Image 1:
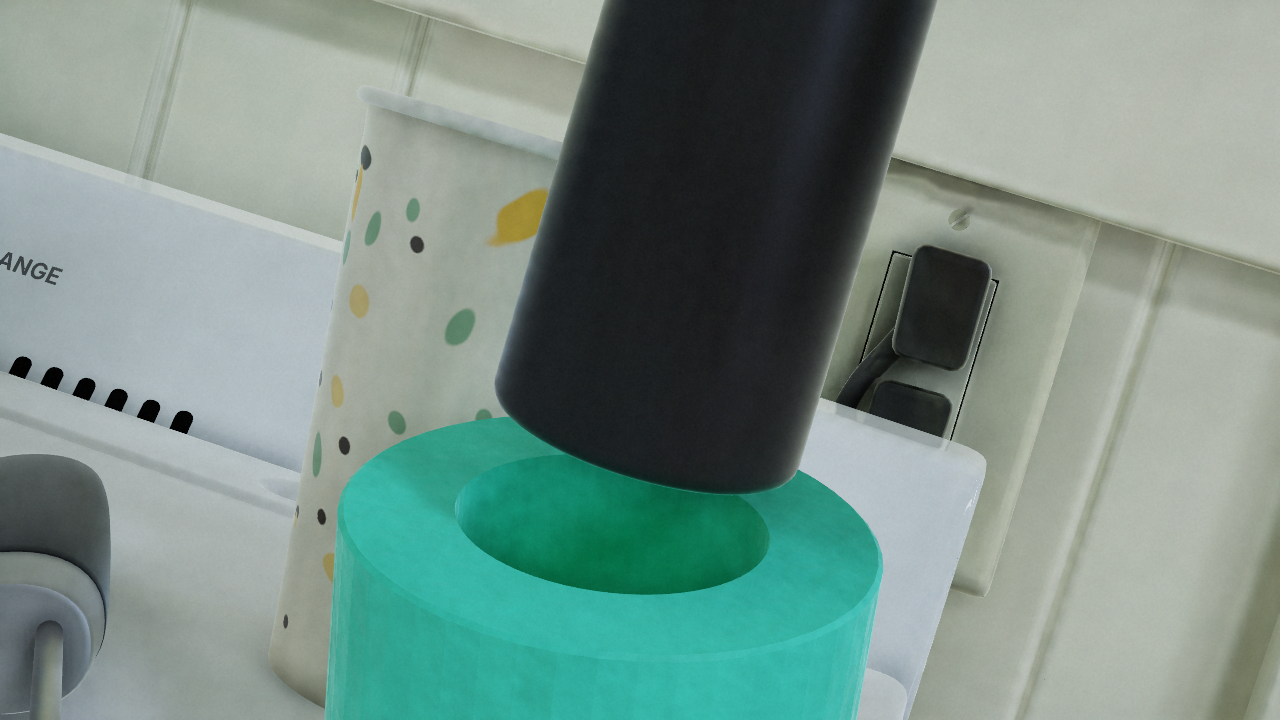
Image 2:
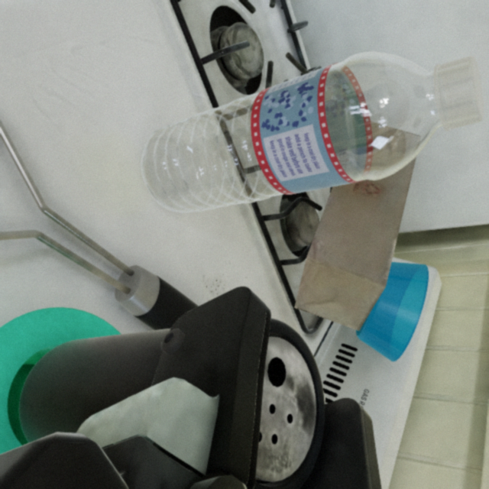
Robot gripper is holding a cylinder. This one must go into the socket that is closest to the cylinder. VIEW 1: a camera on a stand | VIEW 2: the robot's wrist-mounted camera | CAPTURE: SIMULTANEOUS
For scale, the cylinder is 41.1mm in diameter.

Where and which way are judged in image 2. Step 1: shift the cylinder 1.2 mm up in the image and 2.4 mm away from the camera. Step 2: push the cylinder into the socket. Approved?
No. Tilt the cylinder's tail end 10 degrees up in the image and 4 degrees away from the camera, pivoting on its leading end. Then make that move, and slide it straight in.
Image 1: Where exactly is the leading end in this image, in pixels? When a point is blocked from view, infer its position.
(643, 435)
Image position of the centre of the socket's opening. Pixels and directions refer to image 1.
(613, 518)
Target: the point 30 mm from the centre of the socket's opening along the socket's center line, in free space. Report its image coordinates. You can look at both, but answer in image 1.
(638, 306)
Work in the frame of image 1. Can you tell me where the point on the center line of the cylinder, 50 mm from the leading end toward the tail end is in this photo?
(752, 62)
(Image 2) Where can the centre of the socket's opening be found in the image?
(66, 398)
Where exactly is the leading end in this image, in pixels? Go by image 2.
(78, 398)
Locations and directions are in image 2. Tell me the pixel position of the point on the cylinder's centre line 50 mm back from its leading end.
(160, 401)
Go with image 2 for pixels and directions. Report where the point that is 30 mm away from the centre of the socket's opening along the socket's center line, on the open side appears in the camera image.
(108, 383)
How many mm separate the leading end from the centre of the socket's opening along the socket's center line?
12.7 mm
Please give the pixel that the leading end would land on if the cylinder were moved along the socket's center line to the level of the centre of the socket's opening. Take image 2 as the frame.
(61, 404)
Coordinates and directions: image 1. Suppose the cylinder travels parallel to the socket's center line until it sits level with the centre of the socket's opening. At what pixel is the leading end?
(632, 523)
